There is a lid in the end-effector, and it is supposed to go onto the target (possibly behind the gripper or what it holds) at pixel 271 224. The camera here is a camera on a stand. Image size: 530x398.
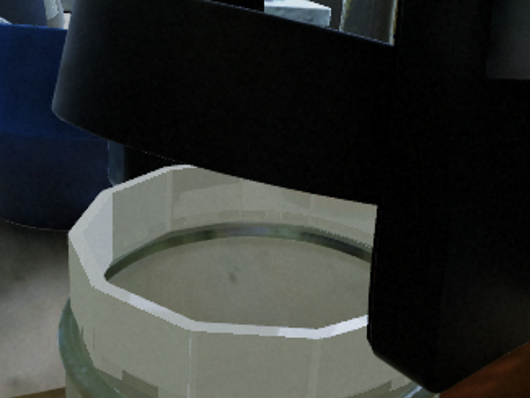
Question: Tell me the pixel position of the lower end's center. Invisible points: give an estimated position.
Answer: (285, 155)
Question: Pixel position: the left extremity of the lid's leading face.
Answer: (62, 106)
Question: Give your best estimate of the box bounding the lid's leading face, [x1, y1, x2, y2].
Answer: [50, 105, 500, 222]
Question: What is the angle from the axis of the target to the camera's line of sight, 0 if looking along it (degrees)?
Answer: 64
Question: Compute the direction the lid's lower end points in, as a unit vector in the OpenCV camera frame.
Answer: [-0.23, 0.97, 0.10]
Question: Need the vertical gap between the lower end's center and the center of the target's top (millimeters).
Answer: 8.9
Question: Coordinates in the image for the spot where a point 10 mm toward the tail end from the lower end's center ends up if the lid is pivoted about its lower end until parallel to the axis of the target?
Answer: (292, 71)
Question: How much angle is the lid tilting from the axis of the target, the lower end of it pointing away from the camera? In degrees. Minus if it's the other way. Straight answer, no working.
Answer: -13
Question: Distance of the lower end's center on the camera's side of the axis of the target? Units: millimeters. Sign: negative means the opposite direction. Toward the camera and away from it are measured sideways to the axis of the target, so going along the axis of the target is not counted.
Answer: -0.3
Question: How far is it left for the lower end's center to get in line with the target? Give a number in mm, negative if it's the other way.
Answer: 0.9
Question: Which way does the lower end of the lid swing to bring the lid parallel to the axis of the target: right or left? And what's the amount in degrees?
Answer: 8° right
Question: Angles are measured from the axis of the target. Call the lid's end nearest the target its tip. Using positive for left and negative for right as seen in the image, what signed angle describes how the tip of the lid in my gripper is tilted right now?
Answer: 8°
